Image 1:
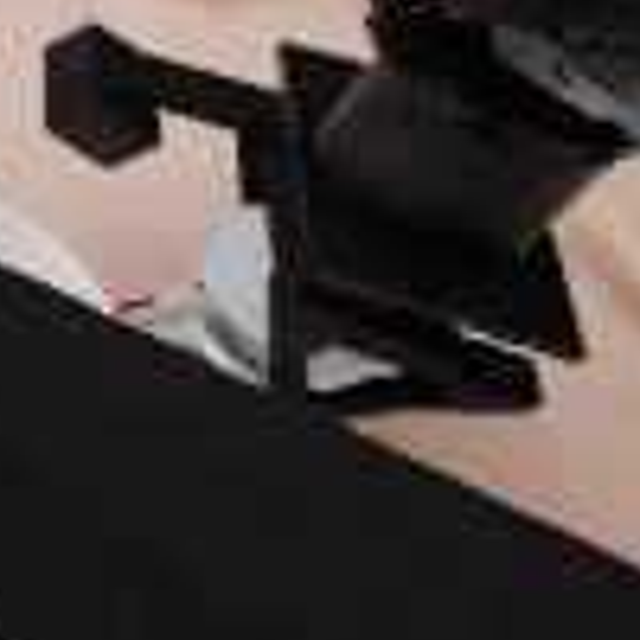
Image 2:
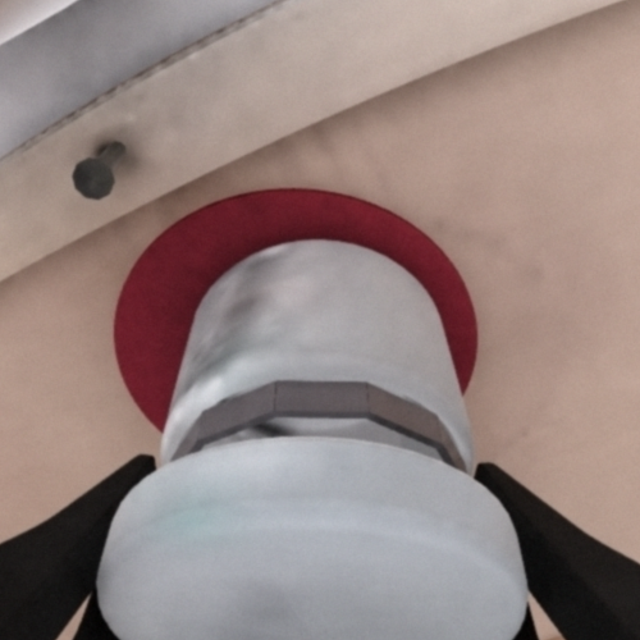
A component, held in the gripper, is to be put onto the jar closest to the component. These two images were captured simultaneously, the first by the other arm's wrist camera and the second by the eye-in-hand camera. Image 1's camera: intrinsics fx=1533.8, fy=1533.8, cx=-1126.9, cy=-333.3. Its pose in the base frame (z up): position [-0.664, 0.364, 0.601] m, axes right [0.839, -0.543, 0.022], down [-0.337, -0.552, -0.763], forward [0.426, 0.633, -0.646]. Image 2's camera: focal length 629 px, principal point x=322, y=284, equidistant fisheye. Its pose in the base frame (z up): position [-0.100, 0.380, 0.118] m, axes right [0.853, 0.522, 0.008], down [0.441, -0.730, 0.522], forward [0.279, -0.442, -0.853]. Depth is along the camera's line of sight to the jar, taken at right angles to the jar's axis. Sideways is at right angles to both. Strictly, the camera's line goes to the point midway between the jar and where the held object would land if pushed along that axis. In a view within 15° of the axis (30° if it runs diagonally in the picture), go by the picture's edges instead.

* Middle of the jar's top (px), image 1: x=289, y=325
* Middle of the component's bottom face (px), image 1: x=292, y=295
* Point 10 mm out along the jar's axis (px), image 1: x=306, y=312
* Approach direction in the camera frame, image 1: [-0.02, 0.76, 0.65]
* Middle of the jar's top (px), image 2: x=318, y=518
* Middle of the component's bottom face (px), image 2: x=312, y=575
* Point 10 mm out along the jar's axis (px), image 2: x=318, y=565
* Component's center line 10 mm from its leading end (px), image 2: x=311, y=634
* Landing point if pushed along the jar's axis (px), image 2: x=313, y=489
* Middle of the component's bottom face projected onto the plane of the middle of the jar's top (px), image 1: x=264, y=318

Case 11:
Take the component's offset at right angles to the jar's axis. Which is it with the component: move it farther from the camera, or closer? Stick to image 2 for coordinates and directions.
Move it farther from the camera, 8.2 mm.

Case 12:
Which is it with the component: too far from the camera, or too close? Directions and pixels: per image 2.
Too close to the camera, 8.2 mm.

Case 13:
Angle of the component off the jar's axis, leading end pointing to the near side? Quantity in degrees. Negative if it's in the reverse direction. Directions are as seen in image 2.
0

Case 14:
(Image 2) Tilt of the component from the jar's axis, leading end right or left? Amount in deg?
1 degree right

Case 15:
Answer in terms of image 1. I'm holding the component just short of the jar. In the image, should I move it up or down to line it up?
down
